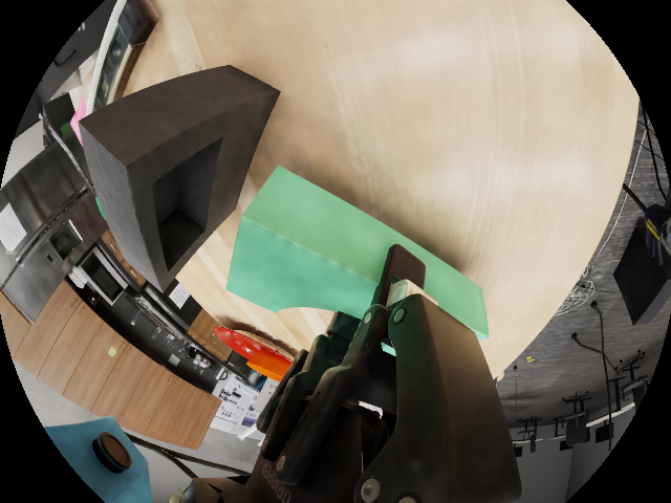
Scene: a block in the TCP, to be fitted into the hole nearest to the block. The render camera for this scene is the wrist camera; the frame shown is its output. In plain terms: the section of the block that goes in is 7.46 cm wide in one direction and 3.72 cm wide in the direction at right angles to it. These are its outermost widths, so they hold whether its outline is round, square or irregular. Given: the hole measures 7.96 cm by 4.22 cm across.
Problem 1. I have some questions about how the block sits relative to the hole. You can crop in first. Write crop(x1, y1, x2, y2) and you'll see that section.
crop(110, 70, 430, 390)
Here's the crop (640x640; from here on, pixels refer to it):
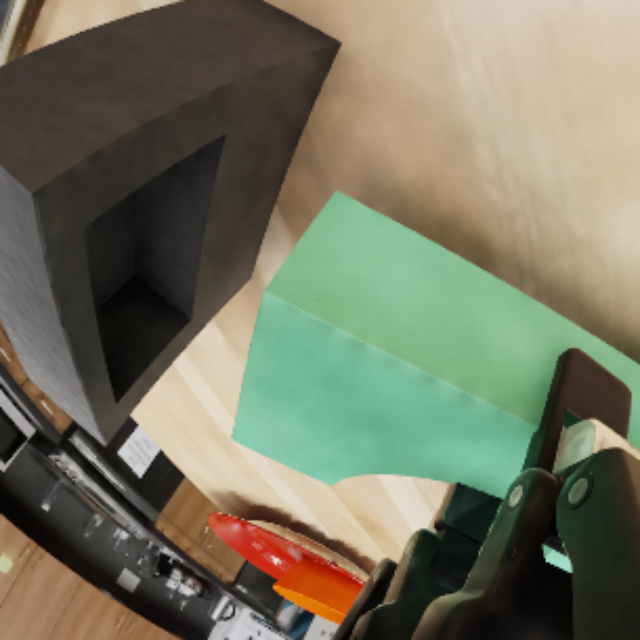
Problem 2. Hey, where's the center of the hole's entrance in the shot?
(154, 288)
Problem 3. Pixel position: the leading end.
(270, 331)
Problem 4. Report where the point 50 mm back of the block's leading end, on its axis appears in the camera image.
(433, 411)
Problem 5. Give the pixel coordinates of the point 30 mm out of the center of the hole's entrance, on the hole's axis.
(239, 351)
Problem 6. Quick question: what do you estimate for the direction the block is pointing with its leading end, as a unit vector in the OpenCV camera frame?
[-0.86, -0.44, -0.26]
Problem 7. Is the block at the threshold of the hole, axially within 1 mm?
no
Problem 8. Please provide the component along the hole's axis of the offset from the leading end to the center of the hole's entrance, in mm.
33 mm
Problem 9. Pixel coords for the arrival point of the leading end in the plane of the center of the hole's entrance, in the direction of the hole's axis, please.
(178, 264)
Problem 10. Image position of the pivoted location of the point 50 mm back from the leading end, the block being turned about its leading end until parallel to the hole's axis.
(423, 434)
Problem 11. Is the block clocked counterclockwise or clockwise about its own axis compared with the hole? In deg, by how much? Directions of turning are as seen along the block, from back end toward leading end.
clockwise, 0.6°
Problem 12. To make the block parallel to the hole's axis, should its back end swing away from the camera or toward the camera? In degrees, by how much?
toward, 2.2°
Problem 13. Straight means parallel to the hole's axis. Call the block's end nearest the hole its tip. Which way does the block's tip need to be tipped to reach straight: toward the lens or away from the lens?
Away from the lens, by 2.2°.
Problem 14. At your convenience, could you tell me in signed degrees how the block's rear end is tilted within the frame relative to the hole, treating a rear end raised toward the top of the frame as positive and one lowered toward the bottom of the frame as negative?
+8.1°
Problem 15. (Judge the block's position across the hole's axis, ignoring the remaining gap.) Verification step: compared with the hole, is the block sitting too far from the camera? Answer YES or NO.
YES
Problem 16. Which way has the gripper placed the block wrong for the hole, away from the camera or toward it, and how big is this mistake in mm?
Away from the camera, 5 mm.
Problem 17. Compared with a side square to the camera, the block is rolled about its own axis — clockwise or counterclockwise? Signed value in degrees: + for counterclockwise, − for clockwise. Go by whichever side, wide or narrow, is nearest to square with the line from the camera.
-34.4
